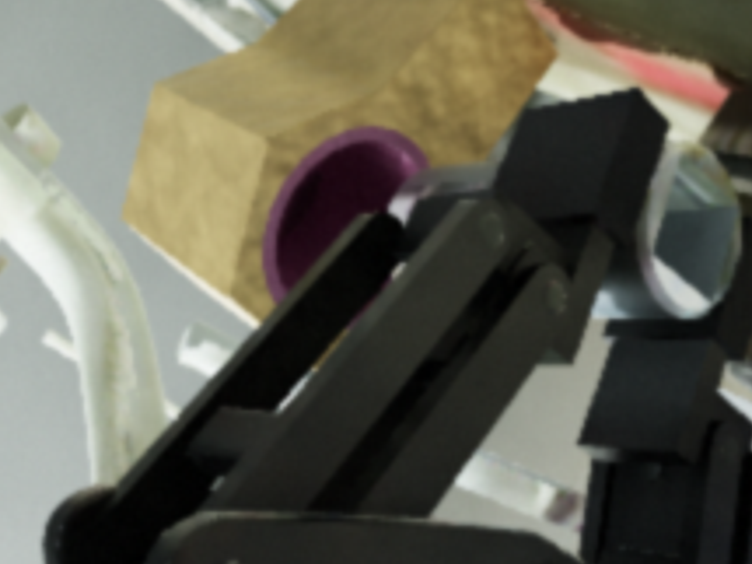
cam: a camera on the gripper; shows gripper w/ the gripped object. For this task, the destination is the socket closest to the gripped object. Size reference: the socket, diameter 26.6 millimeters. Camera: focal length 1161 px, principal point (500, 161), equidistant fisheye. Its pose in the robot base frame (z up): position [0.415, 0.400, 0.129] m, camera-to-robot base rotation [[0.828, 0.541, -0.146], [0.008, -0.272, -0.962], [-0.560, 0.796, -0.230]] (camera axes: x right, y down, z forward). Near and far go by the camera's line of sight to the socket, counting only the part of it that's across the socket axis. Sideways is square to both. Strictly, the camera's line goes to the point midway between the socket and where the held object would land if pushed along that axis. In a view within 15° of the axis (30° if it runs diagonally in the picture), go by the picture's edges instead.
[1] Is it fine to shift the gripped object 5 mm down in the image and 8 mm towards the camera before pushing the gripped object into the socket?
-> Not yet. Swing the gripped object's back end 19° down in the image and 9° away from the camera, pivoting on its leading end. Then make that move, and push it straight in.
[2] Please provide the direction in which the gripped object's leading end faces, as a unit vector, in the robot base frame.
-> [-0.65, -0.71, 0.29]
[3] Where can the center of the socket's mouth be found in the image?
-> (354, 231)
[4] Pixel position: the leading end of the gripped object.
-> (437, 239)
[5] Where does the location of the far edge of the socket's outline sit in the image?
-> (413, 262)
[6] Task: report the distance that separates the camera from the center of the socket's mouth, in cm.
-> 16.5 cm
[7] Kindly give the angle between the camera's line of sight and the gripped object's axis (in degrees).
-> 42°
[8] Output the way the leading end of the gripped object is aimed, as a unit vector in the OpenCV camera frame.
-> [-0.70, 0.07, 0.71]
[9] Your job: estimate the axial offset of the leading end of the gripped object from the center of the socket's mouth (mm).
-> 7 mm
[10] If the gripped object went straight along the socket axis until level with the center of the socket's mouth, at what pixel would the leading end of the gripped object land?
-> (405, 223)
